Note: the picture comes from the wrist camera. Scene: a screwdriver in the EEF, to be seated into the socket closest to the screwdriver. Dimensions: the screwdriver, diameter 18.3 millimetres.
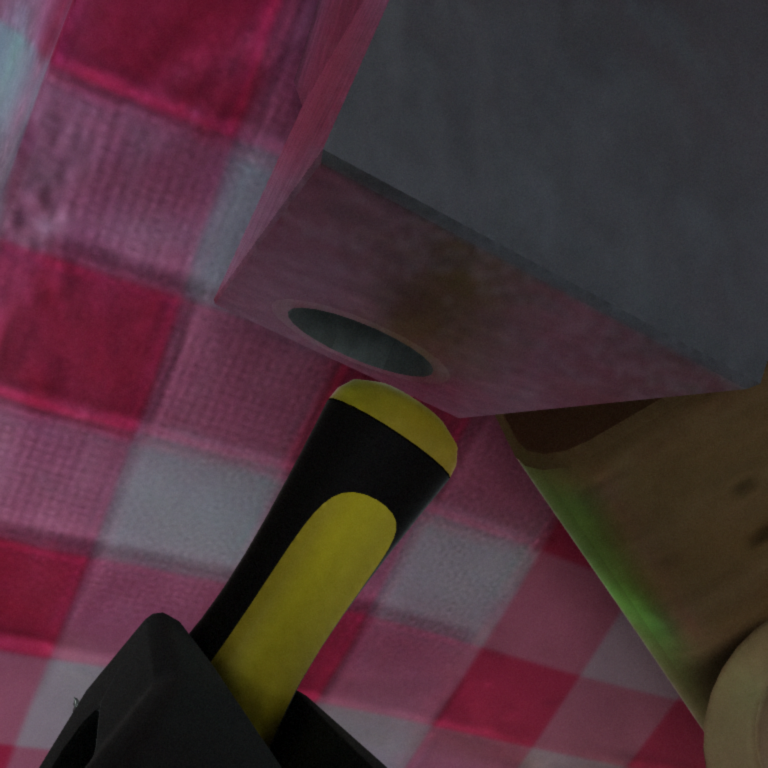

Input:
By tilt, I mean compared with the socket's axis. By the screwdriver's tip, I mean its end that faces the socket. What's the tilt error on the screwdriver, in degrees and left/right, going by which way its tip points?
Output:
11° right
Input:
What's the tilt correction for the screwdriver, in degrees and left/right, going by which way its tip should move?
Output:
11° left
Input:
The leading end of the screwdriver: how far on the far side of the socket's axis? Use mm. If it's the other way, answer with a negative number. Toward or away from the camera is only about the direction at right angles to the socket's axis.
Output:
2.8
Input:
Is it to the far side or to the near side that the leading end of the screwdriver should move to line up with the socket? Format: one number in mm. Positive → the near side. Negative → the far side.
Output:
2.8
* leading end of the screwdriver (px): (410, 405)
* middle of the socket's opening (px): (360, 343)
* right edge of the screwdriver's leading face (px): (462, 439)
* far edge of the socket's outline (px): (356, 360)
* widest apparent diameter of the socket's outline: 157 px
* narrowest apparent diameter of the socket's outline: 36 px
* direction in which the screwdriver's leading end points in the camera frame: [0.54, -0.82, 0.18]
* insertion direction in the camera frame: [0.37, -0.91, 0.20]
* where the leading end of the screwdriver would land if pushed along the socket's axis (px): (422, 374)
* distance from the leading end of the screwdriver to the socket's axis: 9.3 mm
